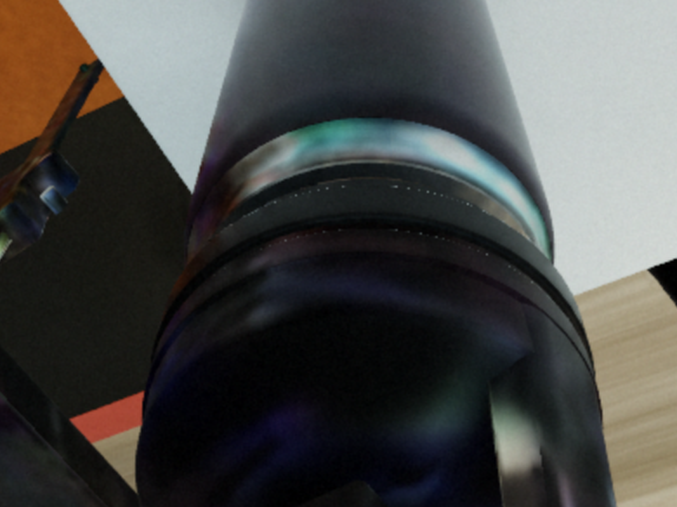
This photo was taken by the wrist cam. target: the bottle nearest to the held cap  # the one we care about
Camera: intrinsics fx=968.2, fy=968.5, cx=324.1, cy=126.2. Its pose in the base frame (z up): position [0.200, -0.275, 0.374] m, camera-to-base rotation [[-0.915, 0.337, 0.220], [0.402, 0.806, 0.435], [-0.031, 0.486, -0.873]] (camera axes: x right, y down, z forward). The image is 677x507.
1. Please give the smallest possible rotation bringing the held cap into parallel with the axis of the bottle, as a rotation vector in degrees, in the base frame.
[-2, 0, 0]
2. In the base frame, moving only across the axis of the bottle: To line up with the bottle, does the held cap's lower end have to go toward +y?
yes
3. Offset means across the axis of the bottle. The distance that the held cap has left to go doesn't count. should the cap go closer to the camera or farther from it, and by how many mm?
farther from the camera, 12.9 mm
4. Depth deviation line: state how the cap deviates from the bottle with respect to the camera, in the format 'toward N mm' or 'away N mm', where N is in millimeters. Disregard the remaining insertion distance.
toward 12.9 mm
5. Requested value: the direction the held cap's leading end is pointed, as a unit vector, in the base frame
[-0.01, 0.03, -1.00]
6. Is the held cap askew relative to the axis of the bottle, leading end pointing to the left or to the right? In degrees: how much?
right, 1.0 degrees
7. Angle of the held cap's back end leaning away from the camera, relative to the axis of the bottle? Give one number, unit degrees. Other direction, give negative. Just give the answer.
-1.4
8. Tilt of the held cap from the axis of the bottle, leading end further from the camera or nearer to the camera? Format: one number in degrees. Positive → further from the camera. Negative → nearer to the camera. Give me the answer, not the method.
1.4
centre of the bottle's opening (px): [368, 315]
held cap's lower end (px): [370, 337]
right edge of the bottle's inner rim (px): [534, 314]
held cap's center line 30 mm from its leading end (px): [369, 459]
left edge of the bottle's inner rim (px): [204, 316]
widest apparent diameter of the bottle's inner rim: 328 px
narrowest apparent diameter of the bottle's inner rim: 255 px
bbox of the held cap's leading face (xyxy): [187, 179, 557, 469]
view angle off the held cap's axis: 40.0 degrees
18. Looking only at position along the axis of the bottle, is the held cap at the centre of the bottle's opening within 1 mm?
no
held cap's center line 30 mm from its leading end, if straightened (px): [372, 462]
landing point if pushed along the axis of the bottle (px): [369, 267]
